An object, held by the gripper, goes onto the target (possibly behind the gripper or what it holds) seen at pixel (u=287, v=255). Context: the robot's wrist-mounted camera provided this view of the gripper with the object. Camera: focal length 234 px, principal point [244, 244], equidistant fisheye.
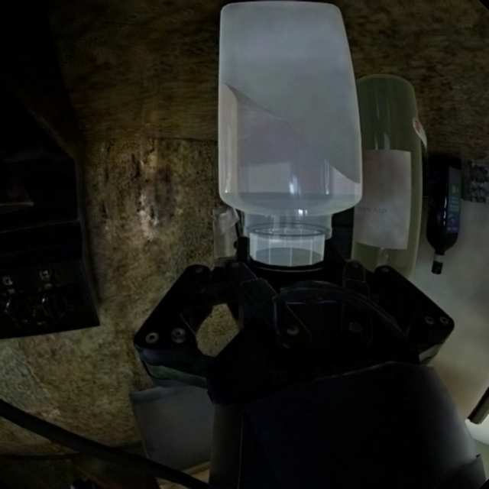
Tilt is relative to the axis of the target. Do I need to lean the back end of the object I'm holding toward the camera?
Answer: No.

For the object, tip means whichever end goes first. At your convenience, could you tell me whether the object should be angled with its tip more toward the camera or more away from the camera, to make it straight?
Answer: Toward

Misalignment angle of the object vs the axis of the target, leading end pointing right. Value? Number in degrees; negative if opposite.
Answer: 0

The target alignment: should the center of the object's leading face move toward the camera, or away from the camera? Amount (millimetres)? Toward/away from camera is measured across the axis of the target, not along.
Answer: Can't tell exactly from this view: somewhere between 4 mm toward and 7 mm away. I'd look again from closer, or from another side.
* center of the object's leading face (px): [288, 261]
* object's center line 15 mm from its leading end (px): [287, 283]
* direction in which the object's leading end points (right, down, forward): [0.00, -0.99, -0.14]
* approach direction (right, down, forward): [-0.01, -0.98, -0.21]
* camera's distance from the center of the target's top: 15.4 cm
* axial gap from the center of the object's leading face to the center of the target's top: 4 mm
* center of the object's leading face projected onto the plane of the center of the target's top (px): [288, 255]
